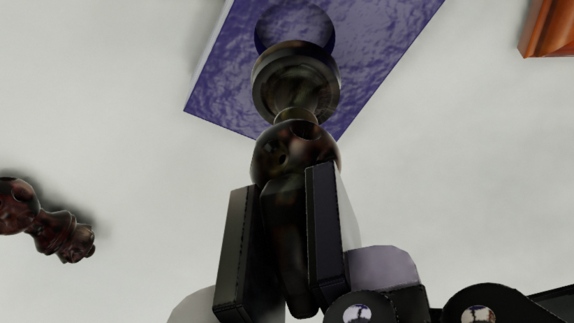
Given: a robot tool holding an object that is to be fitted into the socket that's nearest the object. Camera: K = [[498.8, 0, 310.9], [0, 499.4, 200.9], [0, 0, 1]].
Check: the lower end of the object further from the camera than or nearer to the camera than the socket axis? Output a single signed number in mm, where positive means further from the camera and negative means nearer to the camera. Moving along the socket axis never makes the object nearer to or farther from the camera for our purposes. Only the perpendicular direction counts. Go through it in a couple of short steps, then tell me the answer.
Leading end at (295, 80), socket at (294, 39)
Gap along the axis ≈ 31.2 mm
Pushed straight in, it lands at (295, 34)
Its miss has a component of 4.8 px nearer to the camera
Scale that way ≈ 2.43 px/mm
Offset = 4.8 / 2.43 = 2.0 mm
Final answer: -2.0
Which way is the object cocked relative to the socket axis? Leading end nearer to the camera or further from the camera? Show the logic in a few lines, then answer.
If it were straight, the object would be seen about 33° from end-on
It's seen about 31° from end-on
Its tail end leans 33 - 31 = 2° nearer to the camera, so its leading end points further from the camera
Final answer: further
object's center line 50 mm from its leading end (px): (296, 179)
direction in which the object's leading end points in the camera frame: [-0.03, -0.70, 0.71]
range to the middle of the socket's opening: 20.1 cm
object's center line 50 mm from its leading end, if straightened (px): (297, 184)
